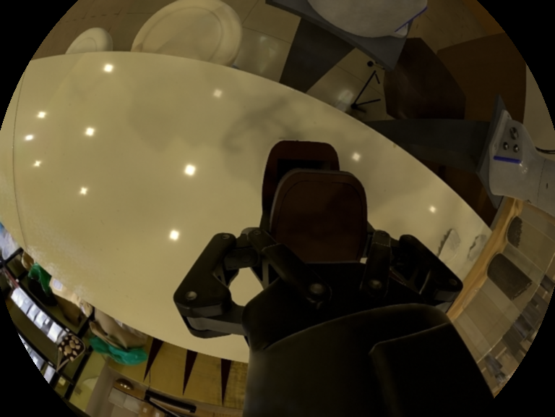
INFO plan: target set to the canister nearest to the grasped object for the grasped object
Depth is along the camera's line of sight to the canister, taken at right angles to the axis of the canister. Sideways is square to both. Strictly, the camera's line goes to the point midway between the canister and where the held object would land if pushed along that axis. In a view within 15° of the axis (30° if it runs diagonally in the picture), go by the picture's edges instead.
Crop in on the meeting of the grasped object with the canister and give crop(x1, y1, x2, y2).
crop(100, 70, 390, 360)
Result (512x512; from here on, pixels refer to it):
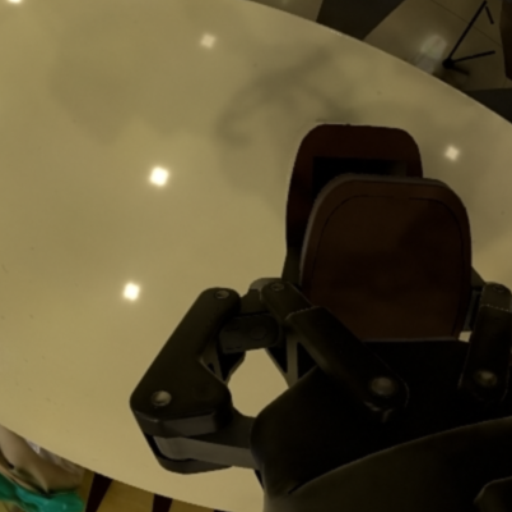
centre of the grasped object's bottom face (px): (382, 294)
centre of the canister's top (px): (356, 227)
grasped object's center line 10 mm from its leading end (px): (387, 304)
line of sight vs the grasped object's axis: 25 degrees
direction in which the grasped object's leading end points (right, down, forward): [0.01, -0.25, 0.97]
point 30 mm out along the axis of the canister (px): (371, 251)
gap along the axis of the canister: 26 mm
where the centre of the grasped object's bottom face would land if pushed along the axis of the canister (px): (369, 269)
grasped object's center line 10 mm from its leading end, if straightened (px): (389, 306)
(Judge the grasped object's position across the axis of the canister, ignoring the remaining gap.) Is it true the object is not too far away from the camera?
No
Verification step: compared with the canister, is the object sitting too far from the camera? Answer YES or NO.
YES
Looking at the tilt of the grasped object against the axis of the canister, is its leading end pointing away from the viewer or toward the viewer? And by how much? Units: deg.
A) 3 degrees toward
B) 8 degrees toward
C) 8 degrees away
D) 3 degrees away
C
